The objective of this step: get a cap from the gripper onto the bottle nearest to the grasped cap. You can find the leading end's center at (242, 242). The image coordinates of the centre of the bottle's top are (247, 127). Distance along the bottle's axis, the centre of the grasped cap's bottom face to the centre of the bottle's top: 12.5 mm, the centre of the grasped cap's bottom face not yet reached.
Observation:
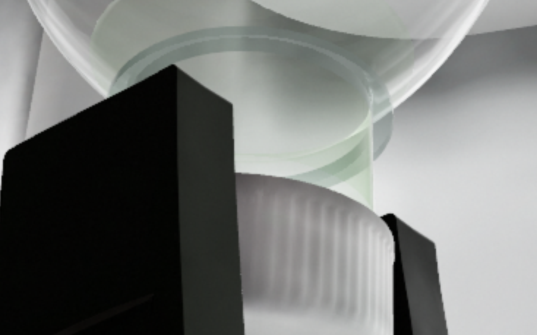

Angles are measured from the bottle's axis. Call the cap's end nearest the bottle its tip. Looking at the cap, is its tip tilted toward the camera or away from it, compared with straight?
toward
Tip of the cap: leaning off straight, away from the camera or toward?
Toward
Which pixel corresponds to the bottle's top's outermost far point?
(244, 201)
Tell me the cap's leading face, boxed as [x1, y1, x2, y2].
[95, 172, 393, 299]
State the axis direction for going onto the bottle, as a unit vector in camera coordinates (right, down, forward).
[0.09, -0.81, 0.58]
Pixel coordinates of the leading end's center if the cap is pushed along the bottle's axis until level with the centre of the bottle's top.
(247, 129)
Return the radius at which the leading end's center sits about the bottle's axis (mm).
0.4 mm
